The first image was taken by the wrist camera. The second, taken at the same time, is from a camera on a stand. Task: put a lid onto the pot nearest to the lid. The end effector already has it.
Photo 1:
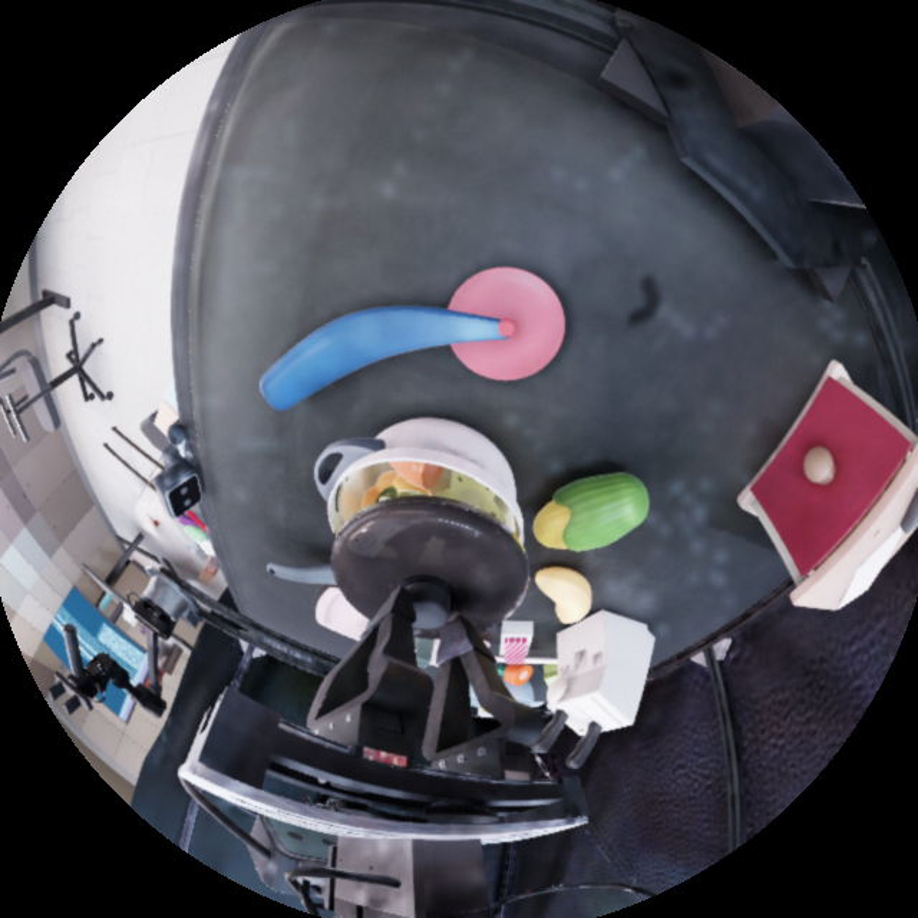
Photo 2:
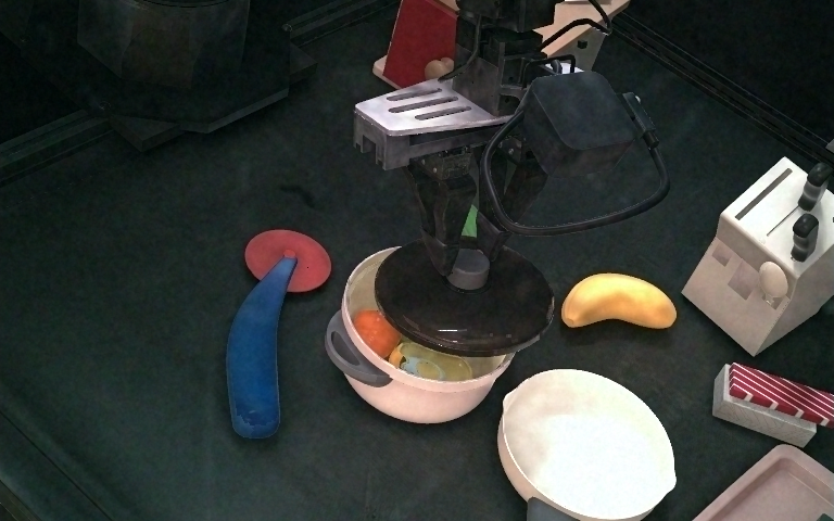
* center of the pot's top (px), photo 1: (421, 540)
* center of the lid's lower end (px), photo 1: (429, 576)
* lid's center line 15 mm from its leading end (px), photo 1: (426, 595)
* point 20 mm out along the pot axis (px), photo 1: (414, 567)
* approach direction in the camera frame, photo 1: [0.12, -0.59, 0.80]
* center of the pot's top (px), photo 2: (433, 310)
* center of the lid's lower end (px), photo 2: (463, 297)
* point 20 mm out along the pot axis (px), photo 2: (441, 289)
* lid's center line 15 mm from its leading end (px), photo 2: (467, 279)
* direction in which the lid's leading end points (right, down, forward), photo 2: [-0.11, 0.79, 0.60]
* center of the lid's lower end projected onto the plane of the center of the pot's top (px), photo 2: (457, 313)
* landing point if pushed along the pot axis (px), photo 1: (433, 556)
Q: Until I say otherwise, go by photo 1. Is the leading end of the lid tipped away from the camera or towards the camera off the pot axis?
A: away
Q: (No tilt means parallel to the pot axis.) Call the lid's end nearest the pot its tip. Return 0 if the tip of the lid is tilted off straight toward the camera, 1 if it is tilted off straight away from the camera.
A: 1
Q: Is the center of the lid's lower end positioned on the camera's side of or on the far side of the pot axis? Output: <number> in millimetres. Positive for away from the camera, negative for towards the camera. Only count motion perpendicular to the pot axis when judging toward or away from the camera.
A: 13
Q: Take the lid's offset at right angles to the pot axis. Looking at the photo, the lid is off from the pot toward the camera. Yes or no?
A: No
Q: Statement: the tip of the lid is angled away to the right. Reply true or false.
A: false
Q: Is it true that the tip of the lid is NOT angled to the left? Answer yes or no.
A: no
